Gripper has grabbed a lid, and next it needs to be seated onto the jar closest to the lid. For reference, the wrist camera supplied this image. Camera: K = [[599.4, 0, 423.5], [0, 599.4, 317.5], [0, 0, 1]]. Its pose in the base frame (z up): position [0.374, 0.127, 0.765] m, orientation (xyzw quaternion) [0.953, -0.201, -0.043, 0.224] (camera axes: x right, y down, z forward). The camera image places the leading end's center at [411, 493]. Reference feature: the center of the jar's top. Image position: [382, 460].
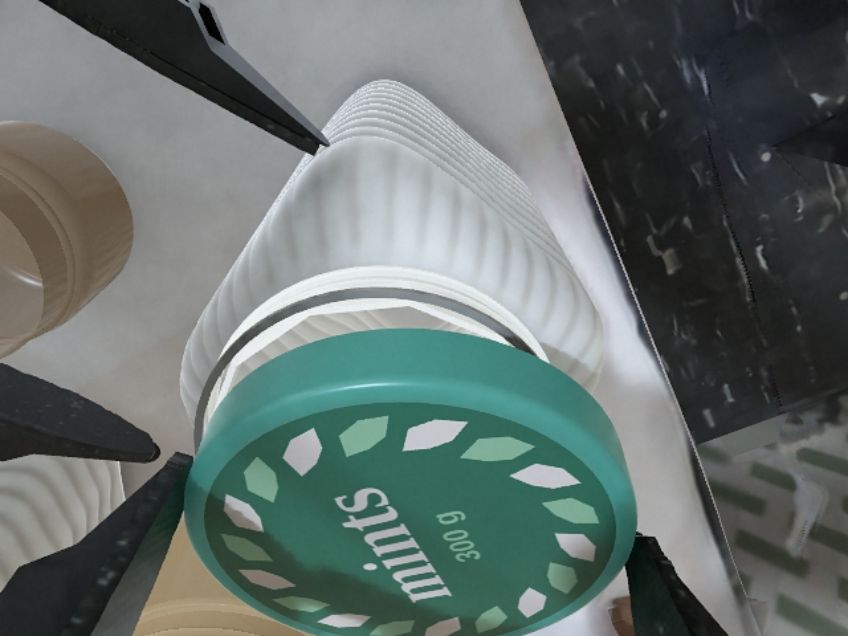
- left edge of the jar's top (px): [192, 452]
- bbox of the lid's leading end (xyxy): [200, 329, 624, 601]
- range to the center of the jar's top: 14.1 cm
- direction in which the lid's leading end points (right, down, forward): [0.02, -0.59, 0.80]
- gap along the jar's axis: 11.1 mm
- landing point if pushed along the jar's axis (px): [412, 458]
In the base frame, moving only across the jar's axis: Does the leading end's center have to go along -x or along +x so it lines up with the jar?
-x
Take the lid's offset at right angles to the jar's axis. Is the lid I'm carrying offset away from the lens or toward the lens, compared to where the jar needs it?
It's offset toward the lens.
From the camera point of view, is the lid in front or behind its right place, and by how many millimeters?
In front, 0.8 mm
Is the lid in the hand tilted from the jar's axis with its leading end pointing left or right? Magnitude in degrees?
1° right
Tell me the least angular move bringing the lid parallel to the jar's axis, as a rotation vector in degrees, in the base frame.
[-9, 6, 0]
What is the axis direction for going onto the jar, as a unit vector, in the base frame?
[0.00, 0.00, -1.00]
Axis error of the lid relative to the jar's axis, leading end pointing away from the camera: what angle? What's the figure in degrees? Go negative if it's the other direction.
-10
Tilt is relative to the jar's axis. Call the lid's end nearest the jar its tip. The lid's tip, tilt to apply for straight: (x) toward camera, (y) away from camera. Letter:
y
